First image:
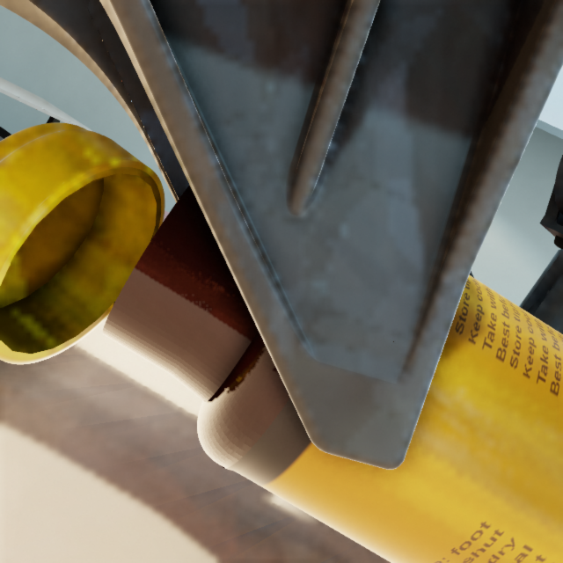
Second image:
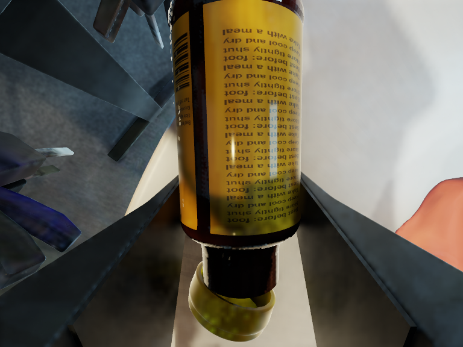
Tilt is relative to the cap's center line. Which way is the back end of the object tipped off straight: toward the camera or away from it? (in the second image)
The back end is tipped toward the camera.

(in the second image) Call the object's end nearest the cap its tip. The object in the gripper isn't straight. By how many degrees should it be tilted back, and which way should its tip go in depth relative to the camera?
8°, tip toward the camera

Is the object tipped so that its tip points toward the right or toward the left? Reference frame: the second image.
Its tip points toward the right.

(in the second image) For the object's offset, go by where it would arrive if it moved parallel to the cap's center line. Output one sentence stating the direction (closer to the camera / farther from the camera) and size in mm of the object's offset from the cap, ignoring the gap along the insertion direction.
The object is 9.4 mm closer to the camera.

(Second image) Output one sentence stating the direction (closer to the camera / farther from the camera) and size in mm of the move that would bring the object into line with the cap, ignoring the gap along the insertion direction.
Move it 9.4 mm farther from the camera.

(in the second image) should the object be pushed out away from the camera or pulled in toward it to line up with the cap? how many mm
pushed out away from the camera, 9.4 mm
